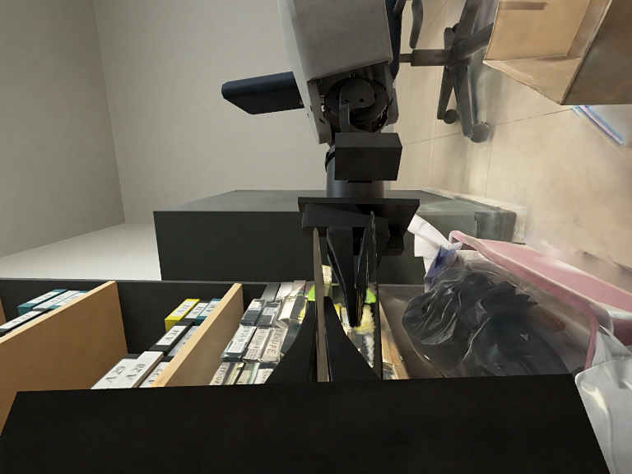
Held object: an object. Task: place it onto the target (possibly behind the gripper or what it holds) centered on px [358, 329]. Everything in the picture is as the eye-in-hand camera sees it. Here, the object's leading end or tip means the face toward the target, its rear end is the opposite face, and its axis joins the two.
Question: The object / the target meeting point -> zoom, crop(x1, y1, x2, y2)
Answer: crop(220, 140, 550, 470)
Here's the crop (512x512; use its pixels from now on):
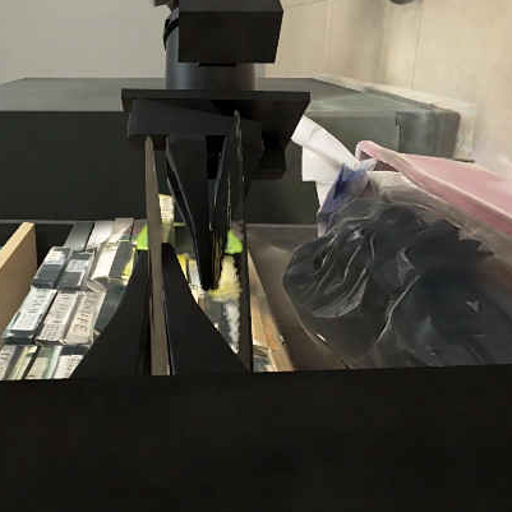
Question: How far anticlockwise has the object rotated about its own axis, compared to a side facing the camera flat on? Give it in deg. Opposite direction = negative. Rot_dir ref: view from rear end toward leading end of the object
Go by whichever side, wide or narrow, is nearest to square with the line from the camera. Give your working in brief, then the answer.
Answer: Across its leading end, its midline runs from (160, 195) to (168, 385)
Square to the camera, that would run from (159, 195) to (168, 384)
So it's rolled about 1° anticlockwise
Answer: +1
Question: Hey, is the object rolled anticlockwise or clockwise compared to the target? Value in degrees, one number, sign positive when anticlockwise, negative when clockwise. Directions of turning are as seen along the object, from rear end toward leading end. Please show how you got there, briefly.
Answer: Across its leading end, its midline runs from (160, 195) to (168, 385)
Matched to the target, that would run from (160, 201) to (167, 386)
So it's rolled about 13° clockwise
Answer: -13
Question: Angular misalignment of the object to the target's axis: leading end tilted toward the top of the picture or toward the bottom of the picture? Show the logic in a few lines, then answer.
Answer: Leading end at (163, 285)
10 mm back along its center line: (143, 285)
If it were straight, that would be at (143, 284)
The difference has a component of 1.3 px toward the bottom of the picture
At about 2.16 px/mm, that's 1.3 / 2.16 = 0.6 mm
Its rear end leans asin(0.6 / 10) = 3° that way, so its leading end points toward the top of the picture
Answer: up
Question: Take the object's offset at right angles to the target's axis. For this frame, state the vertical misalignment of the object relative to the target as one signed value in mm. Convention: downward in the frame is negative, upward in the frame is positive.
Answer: +3.7 mm
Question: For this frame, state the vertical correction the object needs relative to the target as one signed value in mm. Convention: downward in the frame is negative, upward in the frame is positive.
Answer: -3.7 mm
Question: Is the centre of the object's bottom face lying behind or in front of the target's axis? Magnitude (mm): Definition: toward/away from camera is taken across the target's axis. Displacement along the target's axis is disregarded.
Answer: Unclear from this view: probably between 0.0 mm and 28.0 mm behind. I'd look again from closer, or from another side.
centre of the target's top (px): (215, 294)
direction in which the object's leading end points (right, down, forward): [1.00, -0.05, -0.03]
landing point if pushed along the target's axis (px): (213, 286)
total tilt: 3°
